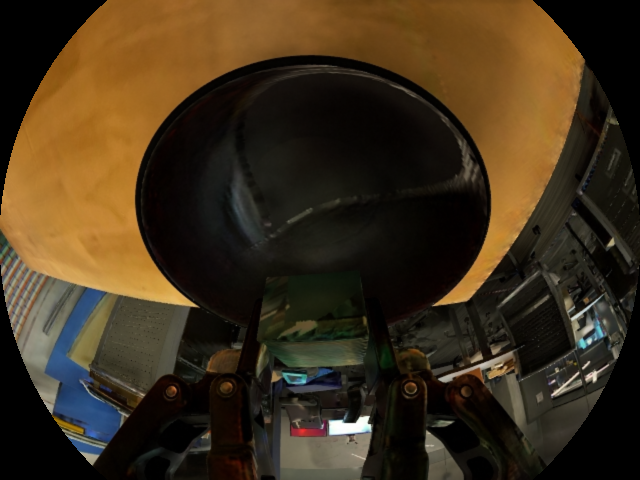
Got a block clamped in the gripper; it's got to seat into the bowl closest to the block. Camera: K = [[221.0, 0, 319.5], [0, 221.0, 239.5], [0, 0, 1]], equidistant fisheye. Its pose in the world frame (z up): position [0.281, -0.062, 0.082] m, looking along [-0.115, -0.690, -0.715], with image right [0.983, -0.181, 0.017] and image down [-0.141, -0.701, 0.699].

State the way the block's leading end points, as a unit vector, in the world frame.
[0.01, 0.00, -1.00]

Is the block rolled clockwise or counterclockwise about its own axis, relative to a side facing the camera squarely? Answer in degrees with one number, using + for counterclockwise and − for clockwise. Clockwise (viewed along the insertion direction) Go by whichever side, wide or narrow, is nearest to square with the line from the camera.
8

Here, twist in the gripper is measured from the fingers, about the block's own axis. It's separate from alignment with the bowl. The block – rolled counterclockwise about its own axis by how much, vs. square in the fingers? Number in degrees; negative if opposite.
8

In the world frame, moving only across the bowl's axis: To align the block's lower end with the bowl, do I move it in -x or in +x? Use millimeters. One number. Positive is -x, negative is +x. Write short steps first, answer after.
Move right ≈ -2.7 mm, along [0.98, -0.19, 0.00]
Move away from the camera ≈ -8.5 mm, along [-0.19, -0.98, 0.00]
x: -2.7 × 0.98 + -8.5 × -0.19 = -1.0 mm
Answer: 1.0

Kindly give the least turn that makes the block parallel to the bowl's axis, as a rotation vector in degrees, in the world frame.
[0, 1, 0]

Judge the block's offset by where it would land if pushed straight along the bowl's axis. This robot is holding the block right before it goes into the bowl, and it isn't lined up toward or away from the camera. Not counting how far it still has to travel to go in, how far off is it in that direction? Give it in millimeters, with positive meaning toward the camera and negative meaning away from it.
-8.5 mm

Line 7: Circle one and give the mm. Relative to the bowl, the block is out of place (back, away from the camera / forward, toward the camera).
Back, away from the camera, 8.5 mm

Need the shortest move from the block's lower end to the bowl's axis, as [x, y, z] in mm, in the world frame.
[-1.0, 8.9, 0.0]

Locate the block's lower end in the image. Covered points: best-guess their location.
(318,298)

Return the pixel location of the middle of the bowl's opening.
(312,275)

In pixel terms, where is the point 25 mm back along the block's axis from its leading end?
(318,349)

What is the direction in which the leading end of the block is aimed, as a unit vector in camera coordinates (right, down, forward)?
[-0.01, -0.70, 0.72]

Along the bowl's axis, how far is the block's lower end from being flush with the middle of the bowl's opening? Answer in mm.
7.1 mm

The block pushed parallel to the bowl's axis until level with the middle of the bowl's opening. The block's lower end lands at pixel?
(318,285)

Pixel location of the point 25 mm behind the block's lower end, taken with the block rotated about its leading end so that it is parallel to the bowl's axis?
(319,349)
